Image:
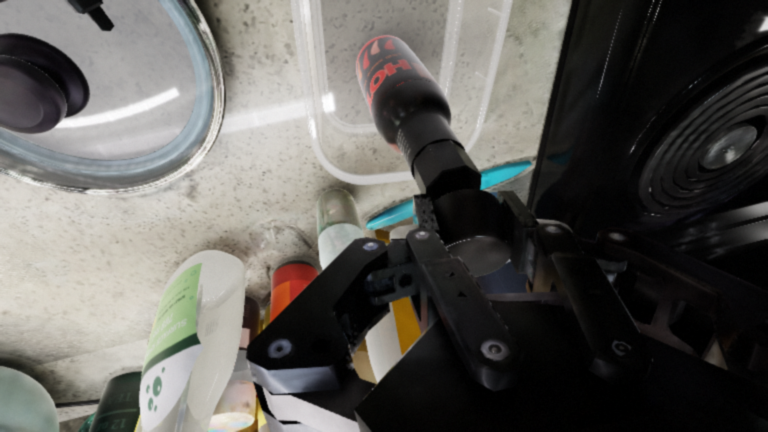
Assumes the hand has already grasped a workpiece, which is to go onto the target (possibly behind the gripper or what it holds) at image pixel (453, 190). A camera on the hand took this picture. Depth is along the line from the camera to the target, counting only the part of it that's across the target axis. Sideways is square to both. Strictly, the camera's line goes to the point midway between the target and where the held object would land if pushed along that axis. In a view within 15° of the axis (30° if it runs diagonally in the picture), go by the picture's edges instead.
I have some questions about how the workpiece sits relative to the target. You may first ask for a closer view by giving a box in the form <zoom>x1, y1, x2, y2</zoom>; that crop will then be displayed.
<zoom>360, 120, 530, 290</zoom>
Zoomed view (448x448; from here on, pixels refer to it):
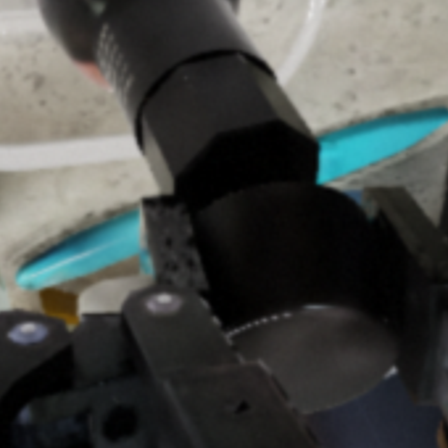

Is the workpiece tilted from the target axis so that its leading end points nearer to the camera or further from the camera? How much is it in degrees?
nearer, 1.4°

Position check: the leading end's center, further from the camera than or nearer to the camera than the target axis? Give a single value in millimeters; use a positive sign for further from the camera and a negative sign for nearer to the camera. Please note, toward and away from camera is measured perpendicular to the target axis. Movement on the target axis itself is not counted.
7
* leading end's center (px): (269, 246)
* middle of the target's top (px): (247, 186)
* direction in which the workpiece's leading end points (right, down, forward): [-0.02, -0.77, 0.64]

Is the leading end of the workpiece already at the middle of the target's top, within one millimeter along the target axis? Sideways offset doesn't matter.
no
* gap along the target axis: 9 mm
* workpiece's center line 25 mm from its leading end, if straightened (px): (326, 350)
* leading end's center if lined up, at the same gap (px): (266, 220)
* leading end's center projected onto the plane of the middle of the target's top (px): (251, 212)
